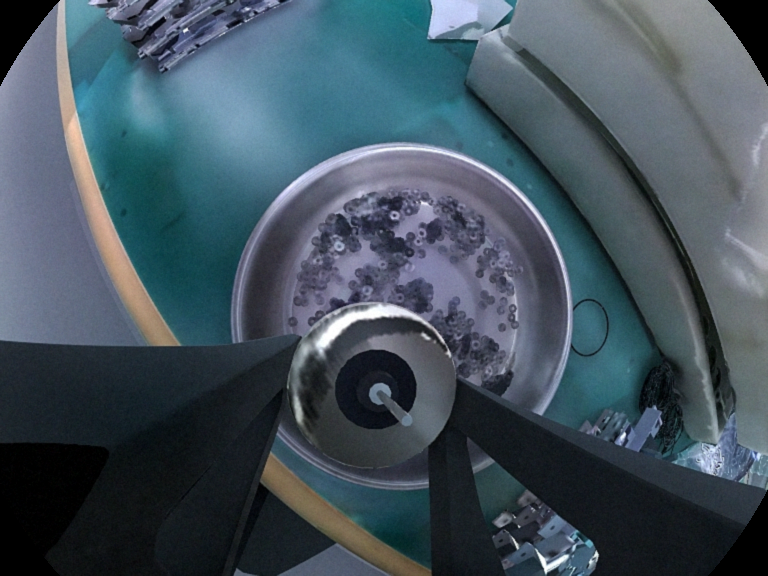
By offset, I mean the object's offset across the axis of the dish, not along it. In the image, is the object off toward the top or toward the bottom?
Bottom
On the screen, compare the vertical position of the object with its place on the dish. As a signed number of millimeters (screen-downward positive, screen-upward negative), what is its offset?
+16 mm
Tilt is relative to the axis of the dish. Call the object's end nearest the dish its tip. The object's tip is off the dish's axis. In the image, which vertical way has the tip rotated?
Down
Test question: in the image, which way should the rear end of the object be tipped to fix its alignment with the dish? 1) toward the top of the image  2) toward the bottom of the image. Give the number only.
2
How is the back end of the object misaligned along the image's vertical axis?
Tilted up
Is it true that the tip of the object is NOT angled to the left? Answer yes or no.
no
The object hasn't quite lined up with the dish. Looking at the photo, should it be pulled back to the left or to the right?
It should be pulled back to the right.
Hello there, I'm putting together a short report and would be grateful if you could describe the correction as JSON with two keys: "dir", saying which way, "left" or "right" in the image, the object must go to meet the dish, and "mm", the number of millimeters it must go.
{"dir": "right", "mm": 20}
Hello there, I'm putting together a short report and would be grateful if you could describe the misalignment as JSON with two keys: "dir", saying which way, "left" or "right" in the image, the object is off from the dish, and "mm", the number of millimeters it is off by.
{"dir": "left", "mm": 20}
